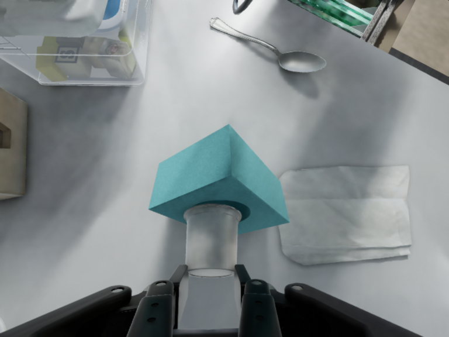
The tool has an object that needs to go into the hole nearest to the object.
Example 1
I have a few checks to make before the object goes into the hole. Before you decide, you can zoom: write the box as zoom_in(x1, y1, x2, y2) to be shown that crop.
zoom_in(150, 160, 300, 310)
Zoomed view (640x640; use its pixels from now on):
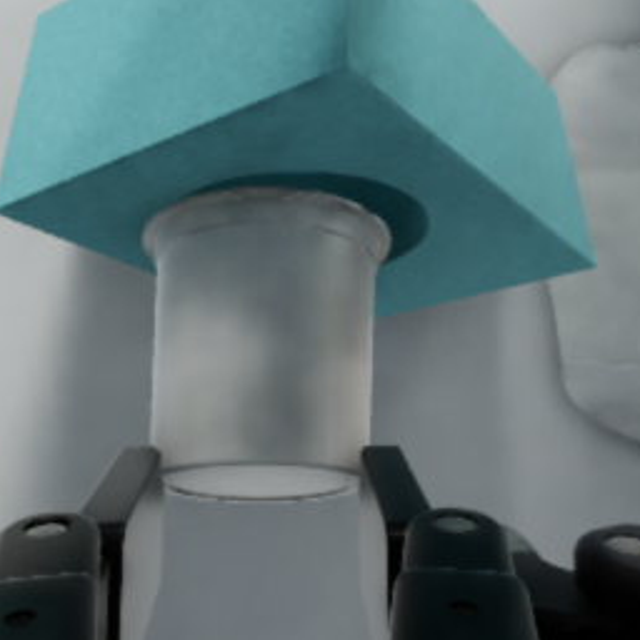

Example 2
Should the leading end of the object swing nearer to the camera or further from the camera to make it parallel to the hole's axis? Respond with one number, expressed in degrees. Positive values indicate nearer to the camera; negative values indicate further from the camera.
2

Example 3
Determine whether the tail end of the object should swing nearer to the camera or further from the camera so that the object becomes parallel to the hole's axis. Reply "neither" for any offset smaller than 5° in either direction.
neither

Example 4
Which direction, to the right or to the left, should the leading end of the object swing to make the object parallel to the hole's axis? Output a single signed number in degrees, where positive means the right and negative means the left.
-1

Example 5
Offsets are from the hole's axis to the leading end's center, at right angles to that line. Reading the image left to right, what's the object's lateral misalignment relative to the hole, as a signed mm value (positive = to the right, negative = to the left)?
-5.8 mm

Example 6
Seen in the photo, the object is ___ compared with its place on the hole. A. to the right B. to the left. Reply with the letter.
B

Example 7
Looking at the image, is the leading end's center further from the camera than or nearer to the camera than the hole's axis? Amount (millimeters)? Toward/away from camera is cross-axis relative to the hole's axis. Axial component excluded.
further, 3.5 mm

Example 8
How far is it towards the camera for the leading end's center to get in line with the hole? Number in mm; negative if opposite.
3.5
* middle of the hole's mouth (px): [296, 231]
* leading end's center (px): [267, 243]
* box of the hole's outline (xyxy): [161, 171, 429, 277]
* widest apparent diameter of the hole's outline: 268 px
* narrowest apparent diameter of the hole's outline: 107 px
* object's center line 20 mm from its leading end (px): [264, 342]
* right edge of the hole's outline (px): [427, 231]
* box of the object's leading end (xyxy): [143, 185, 390, 288]
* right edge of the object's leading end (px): [389, 244]
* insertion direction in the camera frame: [-0.02, -0.80, 0.59]
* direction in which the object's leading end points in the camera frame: [-0.01, -0.78, 0.62]
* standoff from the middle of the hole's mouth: 1.0 mm
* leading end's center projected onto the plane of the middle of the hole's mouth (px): [267, 238]
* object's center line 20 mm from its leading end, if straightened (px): [266, 343]
